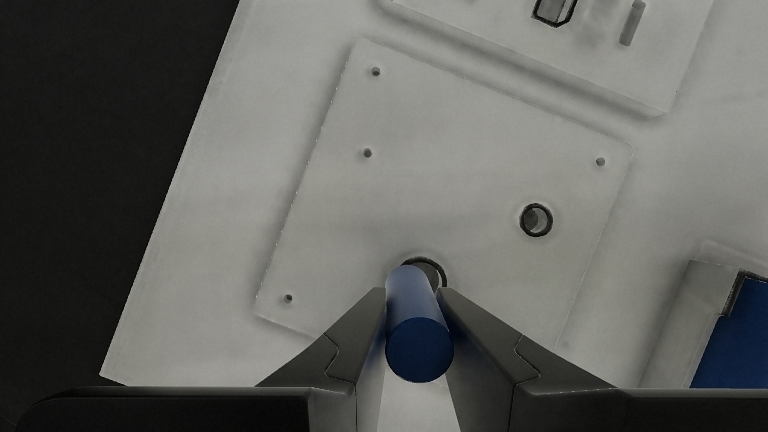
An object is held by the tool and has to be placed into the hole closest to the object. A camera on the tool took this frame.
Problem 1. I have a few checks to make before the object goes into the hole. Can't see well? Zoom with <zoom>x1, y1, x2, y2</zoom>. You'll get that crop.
<zoom>330, 230, 470, 370</zoom>
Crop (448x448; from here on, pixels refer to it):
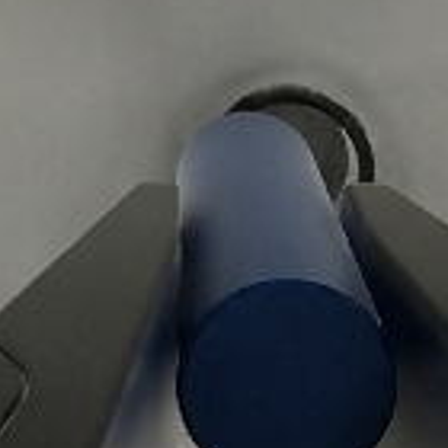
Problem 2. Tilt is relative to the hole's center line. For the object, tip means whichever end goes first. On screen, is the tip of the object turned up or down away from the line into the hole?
up
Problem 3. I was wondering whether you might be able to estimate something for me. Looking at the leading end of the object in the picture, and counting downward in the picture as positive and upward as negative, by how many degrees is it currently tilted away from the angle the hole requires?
-4°
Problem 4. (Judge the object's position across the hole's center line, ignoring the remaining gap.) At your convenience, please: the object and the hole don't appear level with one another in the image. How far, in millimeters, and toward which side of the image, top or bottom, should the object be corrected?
Toward the bottom, 1 mm
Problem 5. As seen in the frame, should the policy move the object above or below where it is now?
Below
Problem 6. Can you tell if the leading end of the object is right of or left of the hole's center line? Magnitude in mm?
left, 5 mm
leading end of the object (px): (246, 178)
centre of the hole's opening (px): (287, 175)
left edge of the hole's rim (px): (214, 176)
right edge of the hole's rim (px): (360, 175)
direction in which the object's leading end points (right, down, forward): [0.01, -0.11, 0.99]
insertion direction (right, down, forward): [-0.02, -0.03, 1.00]
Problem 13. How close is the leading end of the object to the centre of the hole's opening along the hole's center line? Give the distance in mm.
Can't tell exactly when looking along the axis: roughly 0 to 15 mm. A side view would settle it.
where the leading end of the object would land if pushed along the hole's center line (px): (243, 168)
